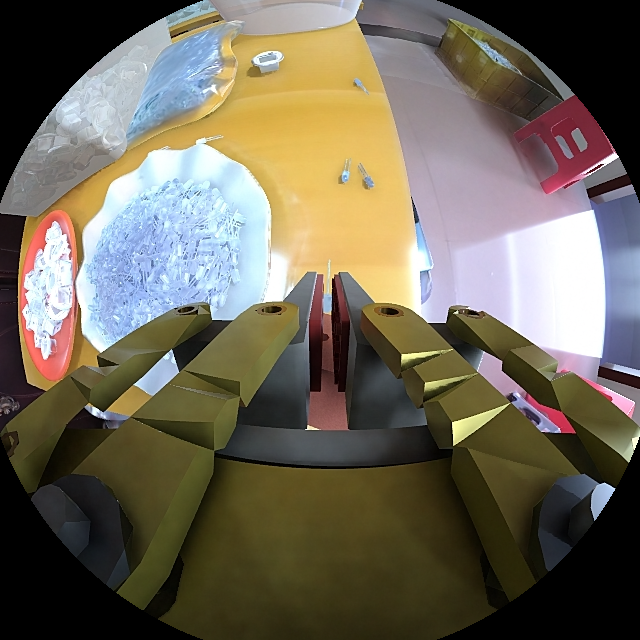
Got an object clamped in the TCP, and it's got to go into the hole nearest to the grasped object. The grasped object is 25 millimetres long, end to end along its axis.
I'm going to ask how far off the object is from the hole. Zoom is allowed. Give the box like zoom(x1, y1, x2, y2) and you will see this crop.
zoom(270, 240, 400, 370)
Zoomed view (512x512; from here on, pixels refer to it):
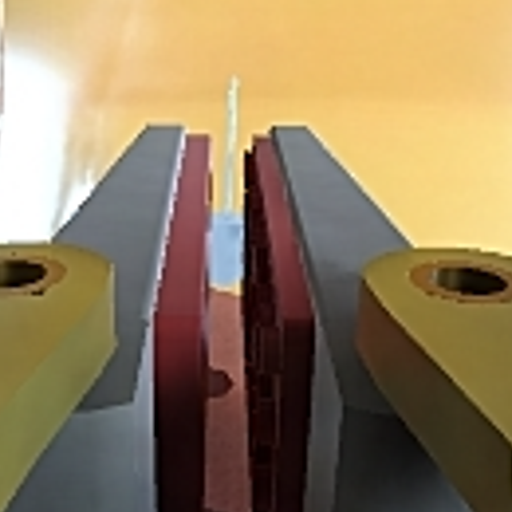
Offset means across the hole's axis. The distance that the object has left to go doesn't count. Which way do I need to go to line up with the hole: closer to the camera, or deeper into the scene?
Closer to the camera.
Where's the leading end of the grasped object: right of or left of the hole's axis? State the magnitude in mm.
right, 1.9 mm
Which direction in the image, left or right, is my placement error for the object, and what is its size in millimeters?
Right, 1.9 mm
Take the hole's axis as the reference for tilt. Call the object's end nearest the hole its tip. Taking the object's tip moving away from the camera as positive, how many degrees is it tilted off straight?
-4°
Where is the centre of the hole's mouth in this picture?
[201, 381]
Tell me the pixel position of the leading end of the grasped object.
[223, 285]
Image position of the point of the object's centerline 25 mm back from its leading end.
[232, 77]
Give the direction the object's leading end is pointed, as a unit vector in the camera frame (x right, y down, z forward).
[-0.03, 0.92, 0.39]
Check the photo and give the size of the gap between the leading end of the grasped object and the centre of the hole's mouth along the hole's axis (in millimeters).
11.2 mm
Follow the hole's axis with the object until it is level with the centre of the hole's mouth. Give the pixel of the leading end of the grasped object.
[217, 365]
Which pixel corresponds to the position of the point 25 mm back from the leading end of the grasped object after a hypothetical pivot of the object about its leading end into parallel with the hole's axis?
[238, 80]
